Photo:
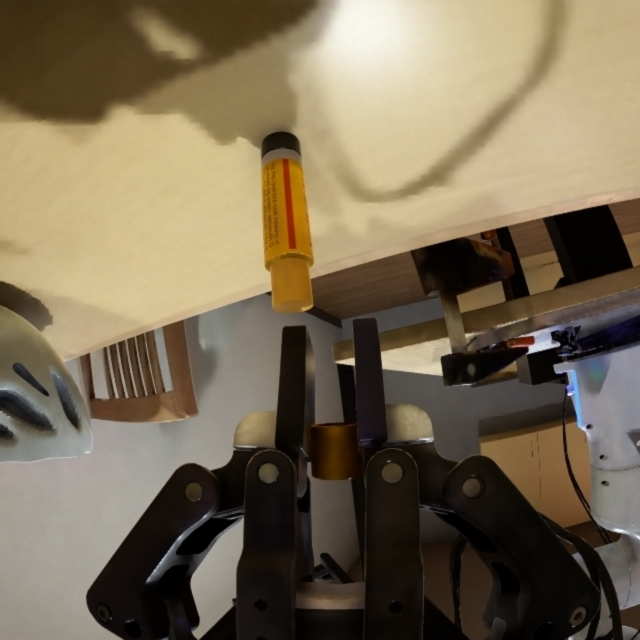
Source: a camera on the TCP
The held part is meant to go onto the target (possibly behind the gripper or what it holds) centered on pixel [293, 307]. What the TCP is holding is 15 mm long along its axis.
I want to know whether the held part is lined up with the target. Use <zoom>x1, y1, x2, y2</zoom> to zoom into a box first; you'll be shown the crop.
<zoom>150, 270, 430, 550</zoom>
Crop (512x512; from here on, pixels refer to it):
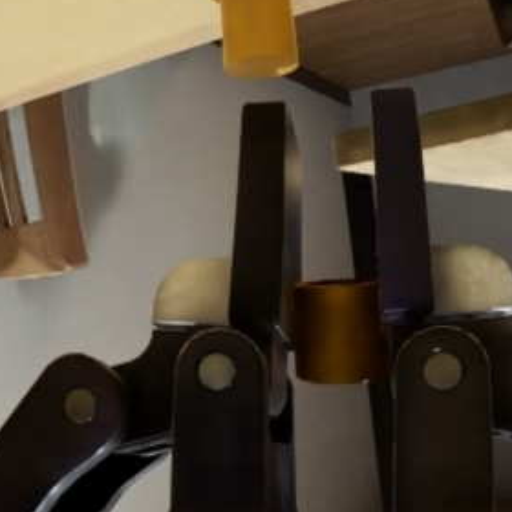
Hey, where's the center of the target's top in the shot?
[261, 67]
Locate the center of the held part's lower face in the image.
[339, 281]
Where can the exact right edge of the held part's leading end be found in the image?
[387, 278]
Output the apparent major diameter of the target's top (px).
74 px
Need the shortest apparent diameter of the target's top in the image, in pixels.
23 px
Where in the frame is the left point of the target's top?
[224, 71]
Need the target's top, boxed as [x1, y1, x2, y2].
[224, 55, 298, 78]
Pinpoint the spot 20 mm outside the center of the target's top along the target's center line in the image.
[274, 195]
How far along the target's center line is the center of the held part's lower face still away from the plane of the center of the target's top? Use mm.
34.2 mm
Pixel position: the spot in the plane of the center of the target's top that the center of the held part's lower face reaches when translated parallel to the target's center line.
[314, 76]
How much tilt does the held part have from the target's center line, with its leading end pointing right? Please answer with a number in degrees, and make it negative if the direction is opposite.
4
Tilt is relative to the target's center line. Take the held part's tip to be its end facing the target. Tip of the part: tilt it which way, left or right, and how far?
4° to the left
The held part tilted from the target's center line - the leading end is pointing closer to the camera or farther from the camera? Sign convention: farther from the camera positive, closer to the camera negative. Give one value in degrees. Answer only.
0
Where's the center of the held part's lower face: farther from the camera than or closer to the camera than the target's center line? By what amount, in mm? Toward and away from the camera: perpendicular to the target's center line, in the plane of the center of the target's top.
Farther, 7.9 mm
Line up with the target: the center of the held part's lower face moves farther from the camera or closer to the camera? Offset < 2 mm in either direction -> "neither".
Closer
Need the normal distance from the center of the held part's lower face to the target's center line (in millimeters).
11.5 mm
